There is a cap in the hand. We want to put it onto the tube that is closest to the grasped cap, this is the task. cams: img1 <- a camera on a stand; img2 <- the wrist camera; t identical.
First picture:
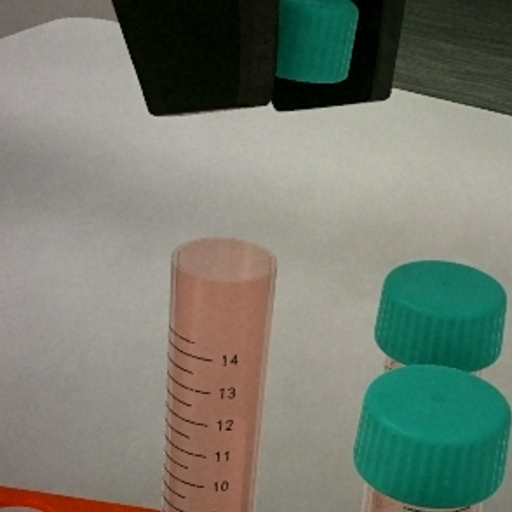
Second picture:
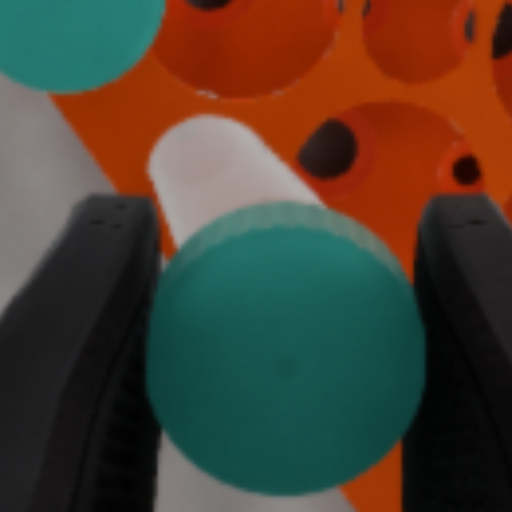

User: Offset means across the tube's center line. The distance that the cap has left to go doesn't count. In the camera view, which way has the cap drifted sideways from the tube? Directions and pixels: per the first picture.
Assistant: To the right

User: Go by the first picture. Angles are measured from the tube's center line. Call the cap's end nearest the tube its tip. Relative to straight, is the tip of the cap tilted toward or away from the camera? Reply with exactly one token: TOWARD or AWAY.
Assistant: TOWARD

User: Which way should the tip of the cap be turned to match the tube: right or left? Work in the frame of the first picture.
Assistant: Right
